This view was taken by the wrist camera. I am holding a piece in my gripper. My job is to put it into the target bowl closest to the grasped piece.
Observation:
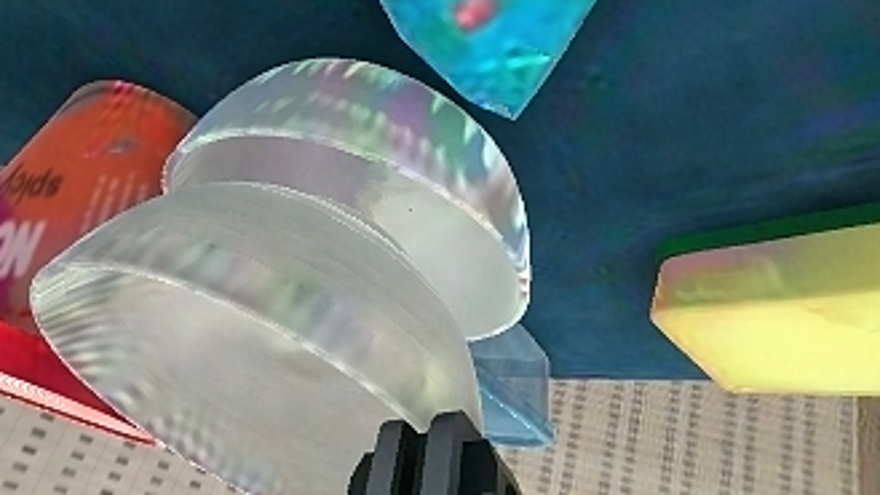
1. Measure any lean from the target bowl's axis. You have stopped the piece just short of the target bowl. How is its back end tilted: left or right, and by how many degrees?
Left, 8.6°
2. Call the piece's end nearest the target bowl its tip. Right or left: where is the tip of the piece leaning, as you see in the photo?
right
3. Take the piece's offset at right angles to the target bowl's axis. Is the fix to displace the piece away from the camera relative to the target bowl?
Yes
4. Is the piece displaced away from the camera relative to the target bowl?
No
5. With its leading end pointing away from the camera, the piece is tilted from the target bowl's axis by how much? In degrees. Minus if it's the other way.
+11.0
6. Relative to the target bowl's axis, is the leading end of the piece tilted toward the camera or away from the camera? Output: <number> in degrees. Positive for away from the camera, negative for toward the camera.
+11.0
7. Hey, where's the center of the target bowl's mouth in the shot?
(339, 258)
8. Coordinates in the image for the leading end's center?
(337, 266)
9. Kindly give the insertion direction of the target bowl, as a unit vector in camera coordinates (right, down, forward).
[0.31, -0.86, 0.41]
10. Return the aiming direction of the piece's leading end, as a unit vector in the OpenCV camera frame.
[0.40, -0.71, 0.58]
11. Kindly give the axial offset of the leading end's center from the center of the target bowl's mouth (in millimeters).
7 mm
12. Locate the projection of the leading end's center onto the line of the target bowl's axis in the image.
(331, 278)
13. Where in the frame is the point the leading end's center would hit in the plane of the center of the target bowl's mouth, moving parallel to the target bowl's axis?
(345, 245)
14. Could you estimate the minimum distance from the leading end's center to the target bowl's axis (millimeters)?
11 mm
